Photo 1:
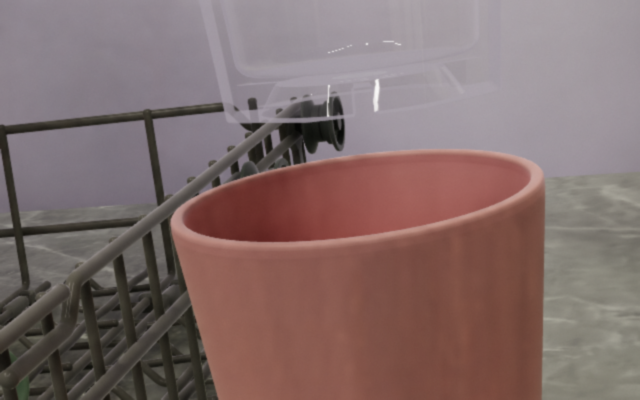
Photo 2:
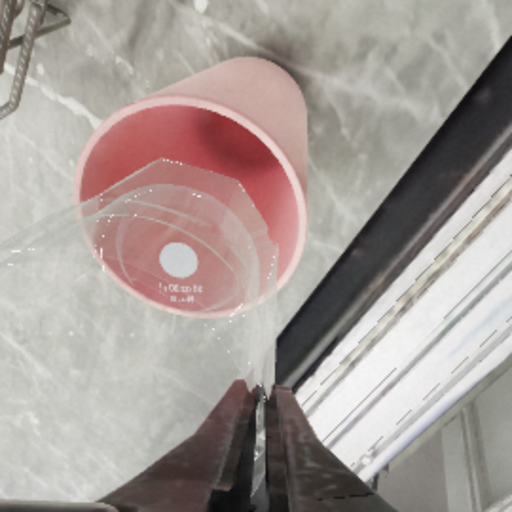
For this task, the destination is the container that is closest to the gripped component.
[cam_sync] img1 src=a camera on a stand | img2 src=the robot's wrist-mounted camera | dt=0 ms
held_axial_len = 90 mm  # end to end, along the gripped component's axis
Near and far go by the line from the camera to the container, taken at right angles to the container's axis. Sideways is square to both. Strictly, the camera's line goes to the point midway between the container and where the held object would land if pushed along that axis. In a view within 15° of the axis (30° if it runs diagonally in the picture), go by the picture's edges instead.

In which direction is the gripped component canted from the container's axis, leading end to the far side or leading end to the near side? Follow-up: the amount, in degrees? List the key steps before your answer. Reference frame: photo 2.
Leading end at (183, 252)
50 mm back along its center line: (139, 327)
If it were straight, that would be at (135, 336)
The difference has a component of 9.0 px to the near side
At about 2.77 px/mm, that's 9.0 / 2.77 = 3.2 mm
Its back end leans asin(3.2 / 50) = 4° that way, so its leading end points to the far side
So: far side, 4°

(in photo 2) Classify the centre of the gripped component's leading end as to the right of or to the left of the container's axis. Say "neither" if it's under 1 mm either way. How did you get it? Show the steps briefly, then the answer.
Leading end at (183, 252), container at (187, 218)
Gap along the axis ≈ 21.1 mm
Pushed straight in, it lands at (198, 226)
Its miss has a component of 12.7 px right
Scale that way ≈ 2.76 px/mm
Offset = 12.7 / 2.76 = 4.6 mm
So: right
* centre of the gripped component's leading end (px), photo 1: (362, 102)
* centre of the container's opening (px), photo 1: (355, 191)
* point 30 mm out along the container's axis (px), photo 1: (339, 65)
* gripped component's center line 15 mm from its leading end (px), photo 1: (355, 37)
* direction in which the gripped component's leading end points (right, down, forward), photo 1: [0.12, 0.98, 0.16]
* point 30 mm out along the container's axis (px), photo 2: (164, 257)
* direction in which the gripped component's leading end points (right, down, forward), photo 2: [0.13, -0.51, 0.85]
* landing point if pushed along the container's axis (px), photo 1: (374, 190)

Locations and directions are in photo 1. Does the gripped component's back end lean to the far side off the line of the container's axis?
yes

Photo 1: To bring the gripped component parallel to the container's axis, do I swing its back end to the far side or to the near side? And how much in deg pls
near side, 4°
